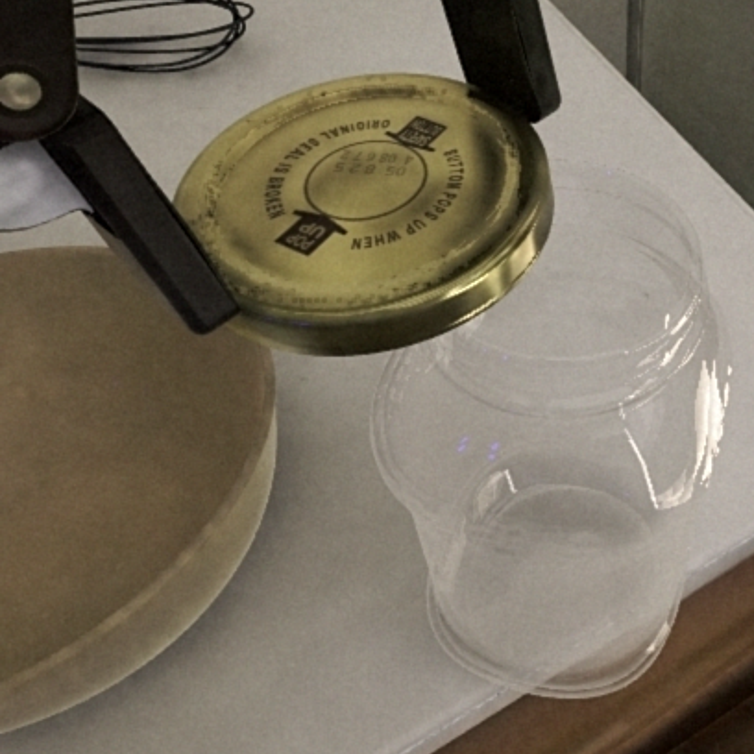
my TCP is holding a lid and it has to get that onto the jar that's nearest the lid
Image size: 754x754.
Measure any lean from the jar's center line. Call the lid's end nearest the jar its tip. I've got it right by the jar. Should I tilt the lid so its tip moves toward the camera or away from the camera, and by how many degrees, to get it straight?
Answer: Tip toward the camera, 2°
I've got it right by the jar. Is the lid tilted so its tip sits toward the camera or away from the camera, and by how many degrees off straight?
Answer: Tip away from the camera, 2°
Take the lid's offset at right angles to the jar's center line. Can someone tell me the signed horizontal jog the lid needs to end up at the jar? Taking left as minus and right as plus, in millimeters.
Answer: +34.0 mm
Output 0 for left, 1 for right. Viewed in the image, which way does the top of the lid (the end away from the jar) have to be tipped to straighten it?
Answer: 1
